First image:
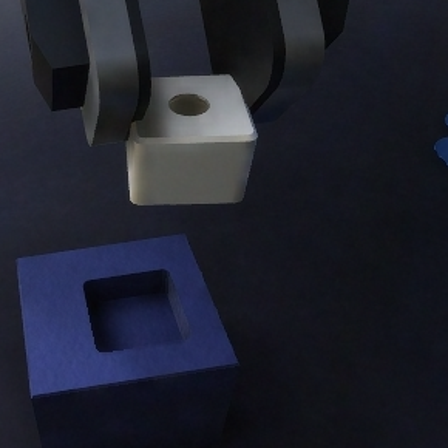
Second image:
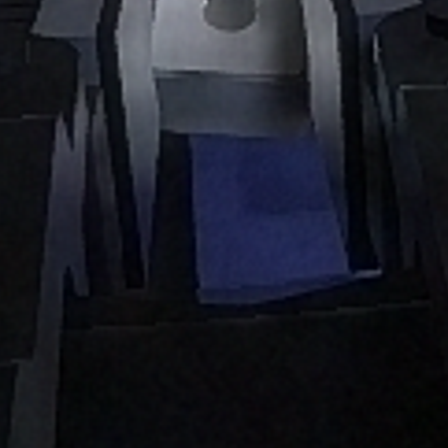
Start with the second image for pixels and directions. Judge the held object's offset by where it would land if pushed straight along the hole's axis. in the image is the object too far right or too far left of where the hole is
too far left
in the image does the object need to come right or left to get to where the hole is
right
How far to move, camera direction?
4.6 mm away from the camera.
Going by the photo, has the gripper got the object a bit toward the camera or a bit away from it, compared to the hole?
A bit toward the camera, 4.6 mm.
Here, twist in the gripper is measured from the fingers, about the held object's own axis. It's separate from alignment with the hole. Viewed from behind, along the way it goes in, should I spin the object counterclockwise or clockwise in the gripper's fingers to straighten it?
counterclockwise
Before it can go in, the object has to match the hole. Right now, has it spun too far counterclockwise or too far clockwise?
clockwise
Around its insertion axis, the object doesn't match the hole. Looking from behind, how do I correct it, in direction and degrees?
Counter-clockwise by 9°
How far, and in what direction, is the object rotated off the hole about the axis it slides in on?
9 degrees clockwise
